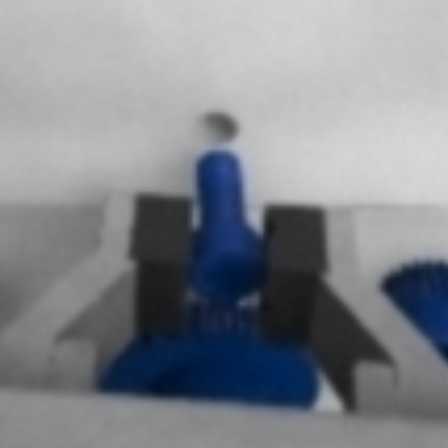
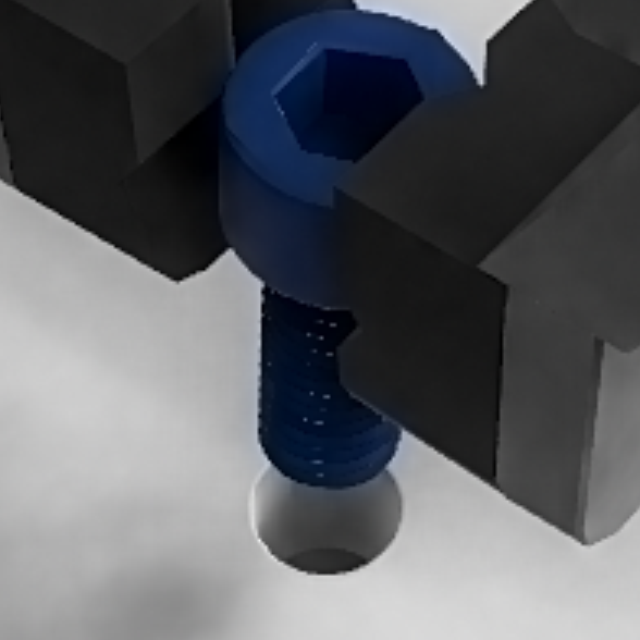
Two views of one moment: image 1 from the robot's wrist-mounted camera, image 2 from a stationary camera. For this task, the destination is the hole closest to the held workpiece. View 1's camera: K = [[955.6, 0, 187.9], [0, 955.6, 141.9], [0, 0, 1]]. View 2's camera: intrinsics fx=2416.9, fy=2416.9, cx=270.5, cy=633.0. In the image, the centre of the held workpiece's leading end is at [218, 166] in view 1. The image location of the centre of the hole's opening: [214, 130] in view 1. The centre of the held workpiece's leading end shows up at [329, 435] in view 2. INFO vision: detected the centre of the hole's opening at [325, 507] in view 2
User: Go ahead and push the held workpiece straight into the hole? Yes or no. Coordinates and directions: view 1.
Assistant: No. Swing the held workpiece's rear end 5° farther from the camera, pivoting on its leading end. Then slide it straight in.

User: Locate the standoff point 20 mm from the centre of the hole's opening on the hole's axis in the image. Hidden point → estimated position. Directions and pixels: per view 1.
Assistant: [219, 208]

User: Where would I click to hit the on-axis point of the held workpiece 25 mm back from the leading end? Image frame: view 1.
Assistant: [225, 265]

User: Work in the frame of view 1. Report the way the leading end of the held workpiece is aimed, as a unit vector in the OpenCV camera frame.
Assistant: [-0.02, -0.64, 0.77]

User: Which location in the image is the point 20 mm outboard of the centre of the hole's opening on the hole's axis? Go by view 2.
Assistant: [325, 329]

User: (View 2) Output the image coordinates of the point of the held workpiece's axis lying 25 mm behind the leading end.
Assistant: [351, 145]

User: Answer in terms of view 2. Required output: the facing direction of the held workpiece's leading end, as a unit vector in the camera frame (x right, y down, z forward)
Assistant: [-0.02, 0.49, 0.87]

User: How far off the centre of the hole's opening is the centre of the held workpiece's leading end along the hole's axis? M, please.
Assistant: 0.009 m

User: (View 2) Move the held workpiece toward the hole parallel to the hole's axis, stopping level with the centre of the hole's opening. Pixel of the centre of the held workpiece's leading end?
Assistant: [329, 512]

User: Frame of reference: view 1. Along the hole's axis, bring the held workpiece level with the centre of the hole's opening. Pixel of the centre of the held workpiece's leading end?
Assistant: [216, 131]

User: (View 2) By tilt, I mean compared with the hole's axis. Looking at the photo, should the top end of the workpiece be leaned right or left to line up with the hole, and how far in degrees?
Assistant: Left, 2°
